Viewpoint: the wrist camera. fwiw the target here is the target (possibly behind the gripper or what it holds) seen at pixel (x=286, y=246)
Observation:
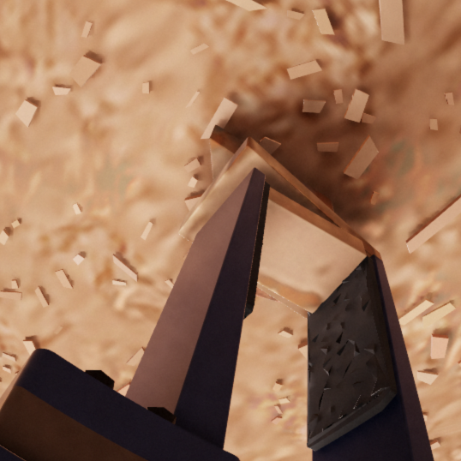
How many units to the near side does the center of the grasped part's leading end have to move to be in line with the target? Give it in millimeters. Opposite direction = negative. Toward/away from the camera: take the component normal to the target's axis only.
-2.6
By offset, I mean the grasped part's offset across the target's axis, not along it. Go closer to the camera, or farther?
Farther.
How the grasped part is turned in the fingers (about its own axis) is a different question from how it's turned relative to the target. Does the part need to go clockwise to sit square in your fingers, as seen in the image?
Yes
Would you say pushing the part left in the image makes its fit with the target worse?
No
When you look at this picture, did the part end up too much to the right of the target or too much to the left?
right
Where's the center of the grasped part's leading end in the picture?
[290, 242]
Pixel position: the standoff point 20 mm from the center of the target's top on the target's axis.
[287, 284]
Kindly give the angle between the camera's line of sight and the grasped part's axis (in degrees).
29 degrees
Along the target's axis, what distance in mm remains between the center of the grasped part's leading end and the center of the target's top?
2.9 mm
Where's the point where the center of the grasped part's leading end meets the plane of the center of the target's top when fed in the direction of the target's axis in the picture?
[290, 237]
